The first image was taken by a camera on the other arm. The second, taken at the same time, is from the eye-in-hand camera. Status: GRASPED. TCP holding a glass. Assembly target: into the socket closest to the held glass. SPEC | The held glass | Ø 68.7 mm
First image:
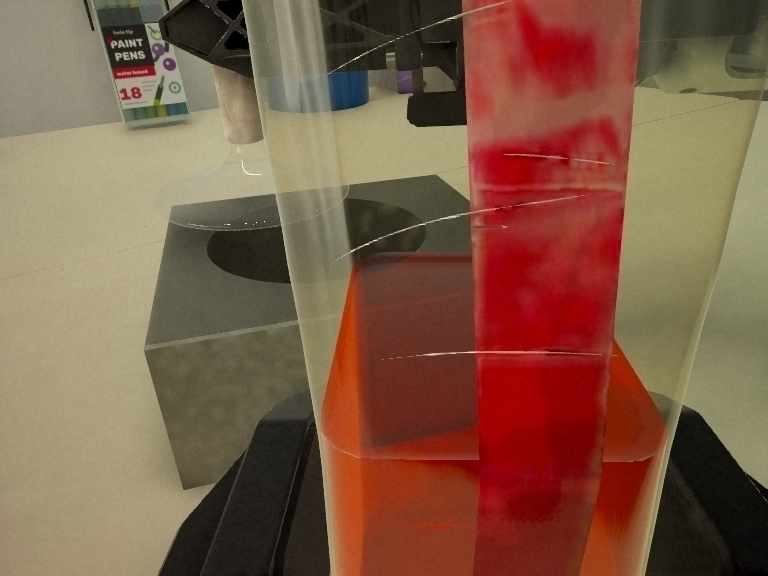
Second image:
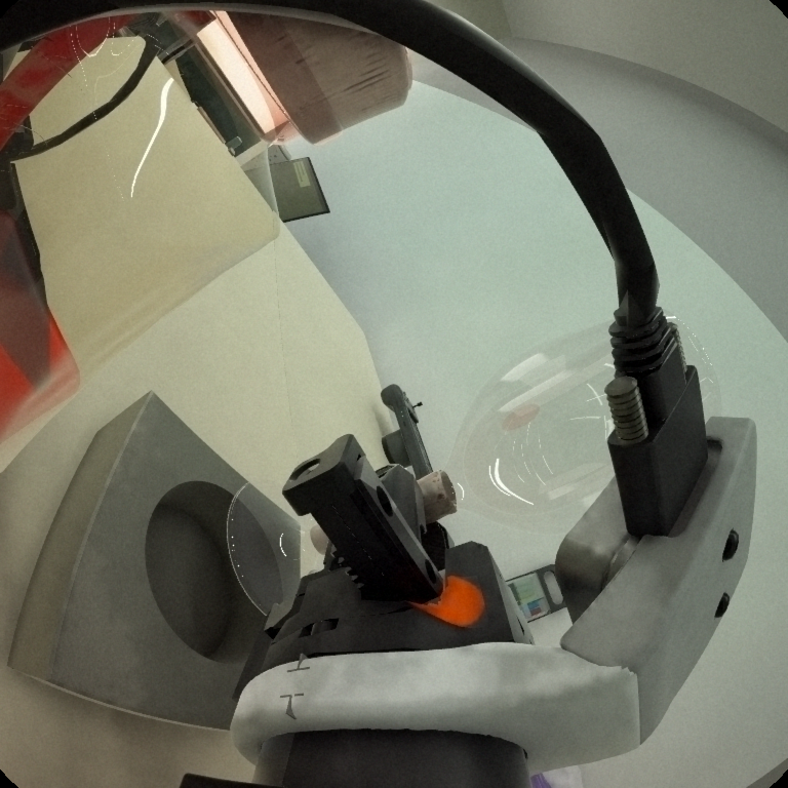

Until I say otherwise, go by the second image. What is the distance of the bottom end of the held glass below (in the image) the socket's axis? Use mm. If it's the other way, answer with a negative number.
-0.3
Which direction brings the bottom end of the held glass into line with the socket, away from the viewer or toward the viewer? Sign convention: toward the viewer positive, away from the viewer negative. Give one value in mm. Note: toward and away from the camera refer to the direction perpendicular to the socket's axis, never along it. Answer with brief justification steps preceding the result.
The second image: leading end at [283, 552], socket at [223, 570]
The first image: leading end at [254, 193], socket at [318, 233]
Let g be the gap along the axis, d the offset away from the second image's camera, and s the offset downward in the second image
s ≈ -0.3 mm
In the second image it looks 27.9 mm out along the axis: 0.73 g + 0.69 d = 27.9
In the first image it looks -21.3 mm across the axis (right is positive): -0.67 d + 0.74 s = -21.3
Solving: g = 8.5 mm, d = 31.5 mm
Answer: +31.5
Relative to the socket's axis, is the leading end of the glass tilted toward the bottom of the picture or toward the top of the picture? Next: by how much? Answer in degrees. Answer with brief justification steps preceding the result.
Leading end at [283, 552]
50 mm back along its center line: [383, 517]
If it were straight, that would be at [385, 517]
The difference has a component of 1.5 px toward the top of the picture
At about 2.54 px/mm, that's 1.5 / 2.54 = 0.6 mm
Its tail end leans asin(0.6 / 50) = 1° that way, so its leading end points toward the bottom of the picture
Answer: down, 1°
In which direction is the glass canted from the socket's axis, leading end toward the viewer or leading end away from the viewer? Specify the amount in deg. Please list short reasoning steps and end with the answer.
If it were straight, the glass would be seen about 56° from end-on
It's seen about 54° from end-on
Its tail end leans 56 - 54 = 2° toward the viewer, so its leading end points away from the viewer
Answer: away, 2°
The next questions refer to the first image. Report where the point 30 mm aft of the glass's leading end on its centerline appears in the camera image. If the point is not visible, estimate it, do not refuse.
[242, 107]
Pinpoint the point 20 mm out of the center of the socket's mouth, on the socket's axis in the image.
[312, 175]
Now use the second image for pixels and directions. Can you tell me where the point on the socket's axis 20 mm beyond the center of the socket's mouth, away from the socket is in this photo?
[262, 559]
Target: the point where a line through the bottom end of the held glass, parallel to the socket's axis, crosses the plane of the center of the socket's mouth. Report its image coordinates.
[269, 556]
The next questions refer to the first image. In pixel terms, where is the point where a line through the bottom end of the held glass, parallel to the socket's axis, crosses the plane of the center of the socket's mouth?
[257, 215]
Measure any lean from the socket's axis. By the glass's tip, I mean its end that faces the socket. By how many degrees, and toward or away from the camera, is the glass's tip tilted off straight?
2 degrees, away from the camera.
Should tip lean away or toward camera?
toward
